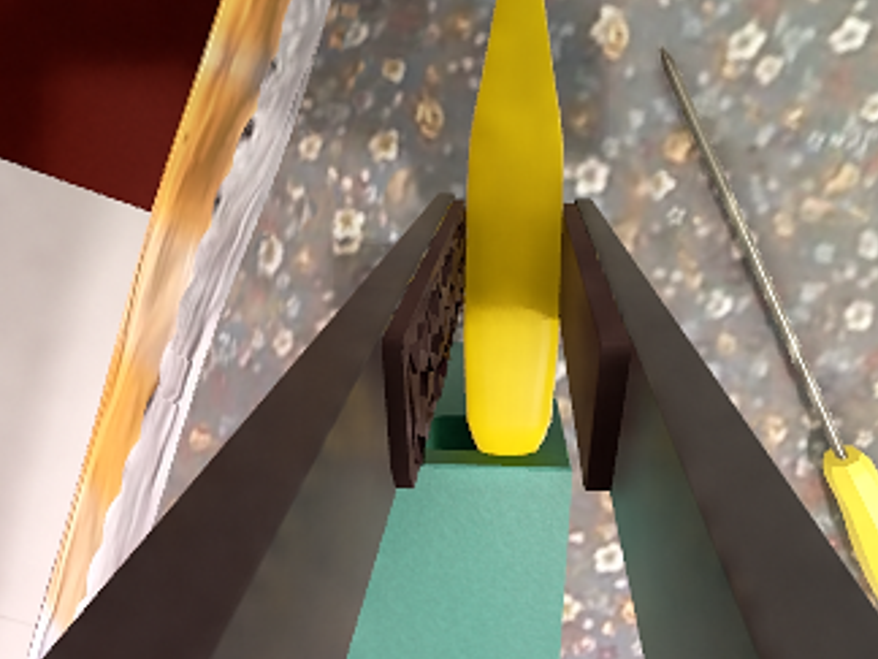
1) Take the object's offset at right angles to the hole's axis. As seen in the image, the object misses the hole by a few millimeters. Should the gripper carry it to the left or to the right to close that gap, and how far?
To the left, 7.5 mm
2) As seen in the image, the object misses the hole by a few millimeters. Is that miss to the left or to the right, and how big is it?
To the right, 7.5 mm
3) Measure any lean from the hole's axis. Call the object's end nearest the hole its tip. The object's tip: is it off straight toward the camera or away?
Toward, by 2°.
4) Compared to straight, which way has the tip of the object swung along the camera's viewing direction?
Toward the camera
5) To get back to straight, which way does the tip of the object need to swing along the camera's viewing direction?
Away from the camera
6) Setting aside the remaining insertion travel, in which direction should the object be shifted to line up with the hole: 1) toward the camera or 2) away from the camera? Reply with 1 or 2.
2
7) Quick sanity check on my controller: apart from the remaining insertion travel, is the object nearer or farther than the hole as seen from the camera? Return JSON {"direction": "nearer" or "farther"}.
{"direction": "nearer"}
